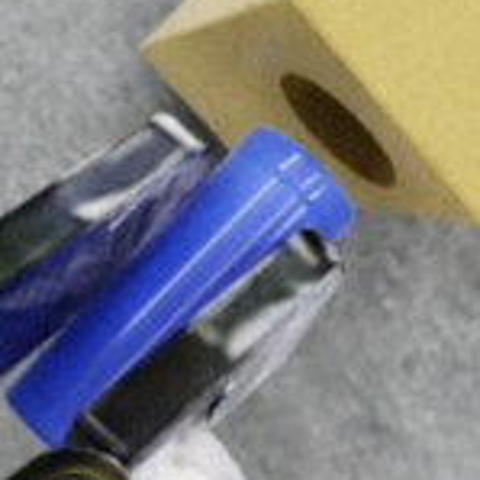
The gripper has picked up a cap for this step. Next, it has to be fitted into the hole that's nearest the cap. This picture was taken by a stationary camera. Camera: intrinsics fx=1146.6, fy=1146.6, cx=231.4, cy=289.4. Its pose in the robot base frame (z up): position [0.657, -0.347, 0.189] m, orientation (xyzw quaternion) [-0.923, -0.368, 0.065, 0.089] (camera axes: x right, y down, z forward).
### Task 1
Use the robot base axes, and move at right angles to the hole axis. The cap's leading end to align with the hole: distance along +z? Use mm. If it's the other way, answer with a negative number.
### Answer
+1.9
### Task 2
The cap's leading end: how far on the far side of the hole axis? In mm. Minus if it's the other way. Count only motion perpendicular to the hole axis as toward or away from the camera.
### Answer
+1.8
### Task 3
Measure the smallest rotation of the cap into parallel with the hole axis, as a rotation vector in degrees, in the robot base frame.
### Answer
[1, 0, -1]
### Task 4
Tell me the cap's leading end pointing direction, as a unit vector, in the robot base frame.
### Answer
[-0.01, 1.00, -0.02]
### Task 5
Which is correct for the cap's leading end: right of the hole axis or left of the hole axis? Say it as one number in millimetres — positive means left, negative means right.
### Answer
-0.8
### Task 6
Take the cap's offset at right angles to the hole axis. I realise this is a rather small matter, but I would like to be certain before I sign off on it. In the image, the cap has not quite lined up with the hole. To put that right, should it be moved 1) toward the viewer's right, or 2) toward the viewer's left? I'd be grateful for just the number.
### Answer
2
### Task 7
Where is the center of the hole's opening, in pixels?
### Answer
[337, 131]
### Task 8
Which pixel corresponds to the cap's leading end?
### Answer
[306, 172]
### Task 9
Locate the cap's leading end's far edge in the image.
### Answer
[294, 183]
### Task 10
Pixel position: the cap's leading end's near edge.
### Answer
[319, 159]
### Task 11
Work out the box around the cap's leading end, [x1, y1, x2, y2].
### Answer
[255, 121, 358, 221]
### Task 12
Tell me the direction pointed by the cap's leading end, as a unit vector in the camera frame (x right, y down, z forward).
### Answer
[0.68, -0.72, 0.13]
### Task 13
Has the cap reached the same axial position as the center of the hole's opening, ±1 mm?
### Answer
no
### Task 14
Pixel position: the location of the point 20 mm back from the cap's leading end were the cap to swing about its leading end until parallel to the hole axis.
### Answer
[194, 287]
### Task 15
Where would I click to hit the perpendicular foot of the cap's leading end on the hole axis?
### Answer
[304, 165]
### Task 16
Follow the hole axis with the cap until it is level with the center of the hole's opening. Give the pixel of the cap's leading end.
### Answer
[339, 138]
